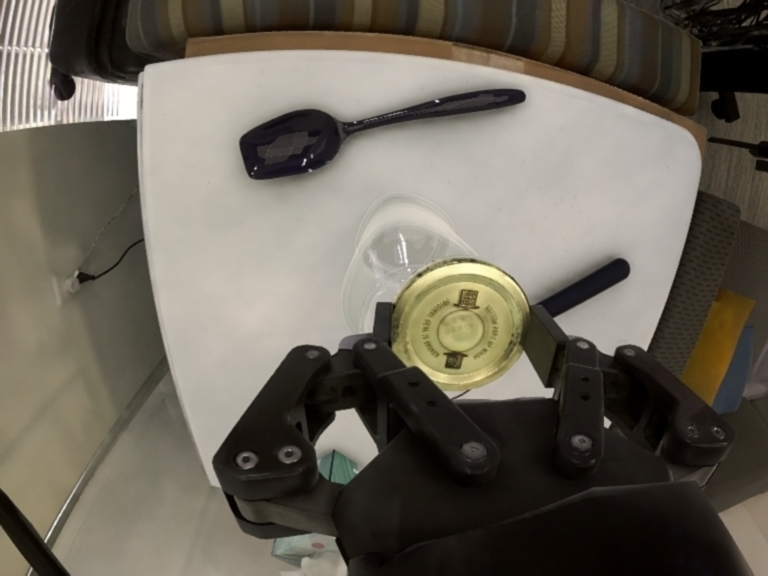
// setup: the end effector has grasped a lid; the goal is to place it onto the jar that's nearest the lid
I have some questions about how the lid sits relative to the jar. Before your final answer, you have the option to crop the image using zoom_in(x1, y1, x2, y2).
zoom_in(320, 130, 650, 460)
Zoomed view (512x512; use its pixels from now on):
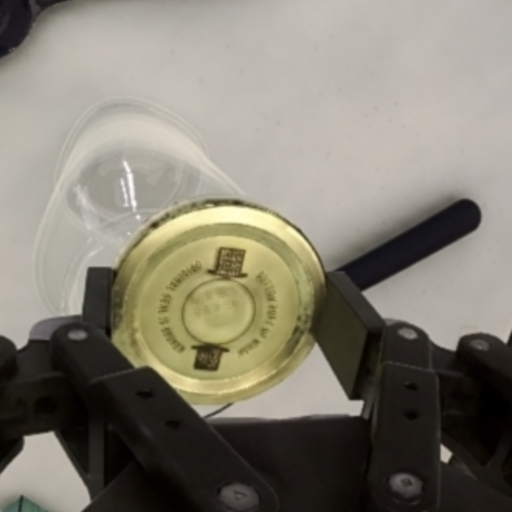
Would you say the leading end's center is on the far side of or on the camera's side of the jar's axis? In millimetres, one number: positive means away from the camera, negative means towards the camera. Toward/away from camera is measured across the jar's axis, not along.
-4.6
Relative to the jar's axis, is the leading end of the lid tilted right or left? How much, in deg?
Right, 1°
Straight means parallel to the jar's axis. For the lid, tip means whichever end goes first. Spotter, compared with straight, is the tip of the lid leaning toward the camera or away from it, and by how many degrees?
Away from the camera, 3°
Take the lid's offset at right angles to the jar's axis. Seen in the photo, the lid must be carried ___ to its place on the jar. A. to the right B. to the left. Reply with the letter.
B
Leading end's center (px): (214, 297)
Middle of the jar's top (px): (155, 315)
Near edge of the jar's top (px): (130, 231)
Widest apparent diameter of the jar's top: 186 px
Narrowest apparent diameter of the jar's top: 158 px
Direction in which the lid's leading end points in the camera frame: [0.03, -0.36, 0.93]
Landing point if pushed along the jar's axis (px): (211, 287)
